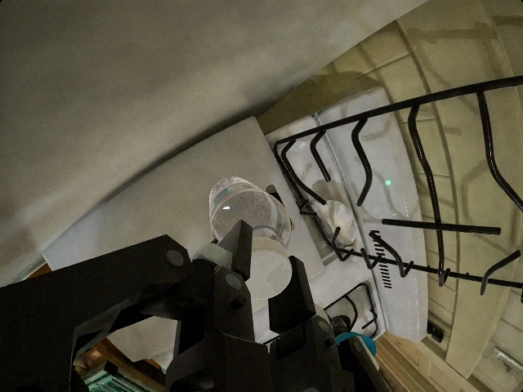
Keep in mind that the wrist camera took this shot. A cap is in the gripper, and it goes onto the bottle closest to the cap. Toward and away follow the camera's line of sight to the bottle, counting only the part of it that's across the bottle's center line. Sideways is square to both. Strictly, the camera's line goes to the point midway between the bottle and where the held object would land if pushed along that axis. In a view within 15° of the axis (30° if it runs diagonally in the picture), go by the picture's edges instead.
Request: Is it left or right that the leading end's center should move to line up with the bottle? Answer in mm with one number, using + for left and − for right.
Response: -5.9
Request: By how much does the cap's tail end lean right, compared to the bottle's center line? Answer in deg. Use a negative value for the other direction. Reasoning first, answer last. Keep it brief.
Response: Leading end at (258, 263)
10 mm back along its center line: (261, 273)
If it were straight, that would be at (263, 272)
The difference has a component of 2.4 px left
At about 2.22 px/mm, that's 2.4 / 2.22 = 1.1 mm
Its tail end leans asin(1.1 / 10) = 6° that way, so its leading end points right
Answer: -6
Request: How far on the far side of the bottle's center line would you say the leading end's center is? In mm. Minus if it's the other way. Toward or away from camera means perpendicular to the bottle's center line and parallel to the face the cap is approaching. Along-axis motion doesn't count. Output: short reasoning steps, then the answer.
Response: Leading end at (258, 263), bottle at (262, 247)
Gap along the axis ≈ 30.8 mm
Pushed straight on, it lands at (247, 241)
Its miss has a component of 12.0 px towards the camera
Scale that way ≈ 1.46 px/mm
Offset = 12.0 / 1.46 = 8.2 mm
Answer: -8.2
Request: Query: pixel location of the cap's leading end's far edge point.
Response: (271, 284)
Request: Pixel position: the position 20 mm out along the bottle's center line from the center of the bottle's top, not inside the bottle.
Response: (270, 260)
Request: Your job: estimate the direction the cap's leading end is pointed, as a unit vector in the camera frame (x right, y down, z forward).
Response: [-0.12, -0.19, 0.97]
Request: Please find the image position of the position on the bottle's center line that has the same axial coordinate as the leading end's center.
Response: (276, 269)
